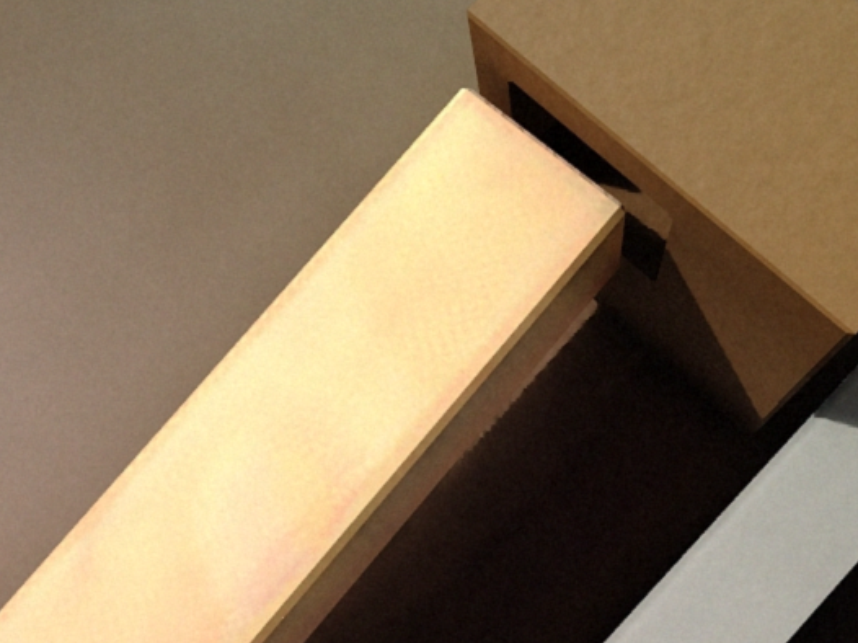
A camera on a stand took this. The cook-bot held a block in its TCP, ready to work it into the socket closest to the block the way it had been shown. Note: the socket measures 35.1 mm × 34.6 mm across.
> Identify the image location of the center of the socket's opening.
(586, 187)

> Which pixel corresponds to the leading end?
(548, 179)

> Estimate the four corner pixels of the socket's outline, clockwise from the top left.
(507, 77), (673, 217), (655, 283), (516, 164)

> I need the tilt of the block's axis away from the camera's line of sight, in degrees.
76.1 degrees

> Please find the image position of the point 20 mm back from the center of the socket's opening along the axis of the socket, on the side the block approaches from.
(505, 271)

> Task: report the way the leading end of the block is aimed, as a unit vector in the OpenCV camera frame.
[0.64, -0.76, 0.12]

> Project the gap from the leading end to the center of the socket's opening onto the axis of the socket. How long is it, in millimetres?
2.8 mm

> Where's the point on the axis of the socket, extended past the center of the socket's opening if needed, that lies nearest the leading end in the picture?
(575, 199)

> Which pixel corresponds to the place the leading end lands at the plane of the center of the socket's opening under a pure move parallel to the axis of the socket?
(559, 168)

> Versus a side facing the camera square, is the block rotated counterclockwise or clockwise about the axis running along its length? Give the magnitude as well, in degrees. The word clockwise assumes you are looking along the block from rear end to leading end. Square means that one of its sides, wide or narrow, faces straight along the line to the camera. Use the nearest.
Counterclockwise, 14.1 degrees

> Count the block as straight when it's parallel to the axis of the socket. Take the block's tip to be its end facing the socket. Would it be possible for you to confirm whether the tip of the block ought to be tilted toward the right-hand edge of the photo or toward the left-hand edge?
It ought to be tilted toward the right-hand edge.

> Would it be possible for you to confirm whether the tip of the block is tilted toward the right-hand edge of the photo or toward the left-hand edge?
It is tilted toward the left-hand edge.

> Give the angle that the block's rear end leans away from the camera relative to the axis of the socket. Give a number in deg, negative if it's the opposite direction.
+1.5

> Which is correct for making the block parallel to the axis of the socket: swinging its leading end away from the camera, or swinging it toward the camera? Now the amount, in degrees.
Away, 1.5 degrees

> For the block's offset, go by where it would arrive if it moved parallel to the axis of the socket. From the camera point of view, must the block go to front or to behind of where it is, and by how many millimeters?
To front, 3.1 mm

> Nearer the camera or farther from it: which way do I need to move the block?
Nearer the camera.

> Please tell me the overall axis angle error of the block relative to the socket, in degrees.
4.0 degrees
